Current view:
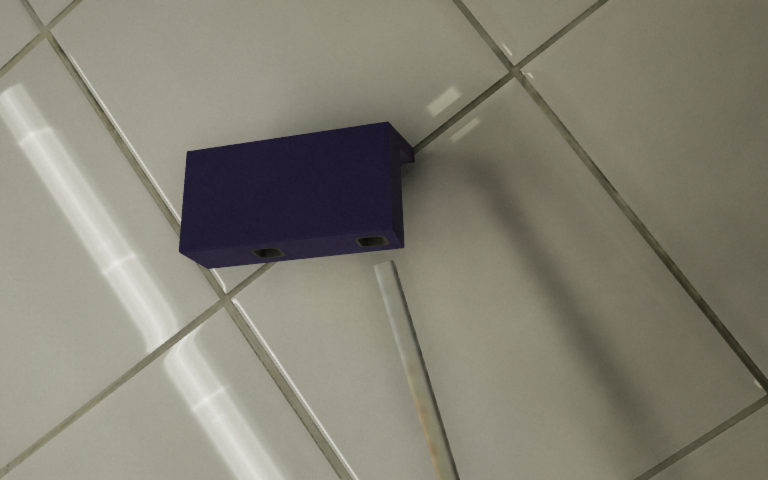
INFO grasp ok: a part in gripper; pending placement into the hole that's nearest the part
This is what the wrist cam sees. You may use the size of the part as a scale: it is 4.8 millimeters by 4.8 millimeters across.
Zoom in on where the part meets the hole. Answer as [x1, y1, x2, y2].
[310, 210, 470, 370]
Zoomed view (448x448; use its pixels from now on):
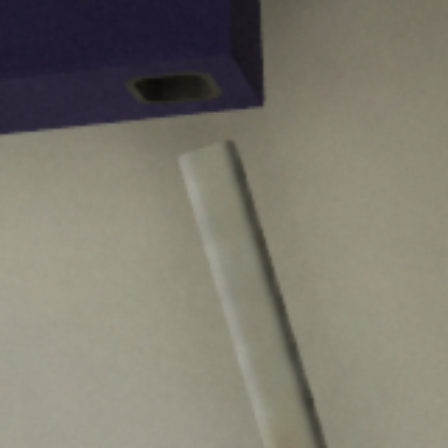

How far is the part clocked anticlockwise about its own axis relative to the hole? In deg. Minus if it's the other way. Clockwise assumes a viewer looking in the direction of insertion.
-3

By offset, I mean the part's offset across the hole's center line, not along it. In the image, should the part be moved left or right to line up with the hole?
Left

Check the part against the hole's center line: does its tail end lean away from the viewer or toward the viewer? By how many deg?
away, 5°

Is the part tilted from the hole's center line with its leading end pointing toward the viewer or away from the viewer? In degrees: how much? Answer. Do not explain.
toward, 5°

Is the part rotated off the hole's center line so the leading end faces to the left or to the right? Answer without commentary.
left

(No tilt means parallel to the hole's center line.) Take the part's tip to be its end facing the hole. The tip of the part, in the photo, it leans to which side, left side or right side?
left

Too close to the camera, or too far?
Too far.

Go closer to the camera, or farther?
Closer.
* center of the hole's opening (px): (173, 88)
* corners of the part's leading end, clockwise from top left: (175, 156), (231, 138), (239, 149), (185, 166)
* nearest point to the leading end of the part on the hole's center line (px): (175, 147)
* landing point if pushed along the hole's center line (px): (205, 94)
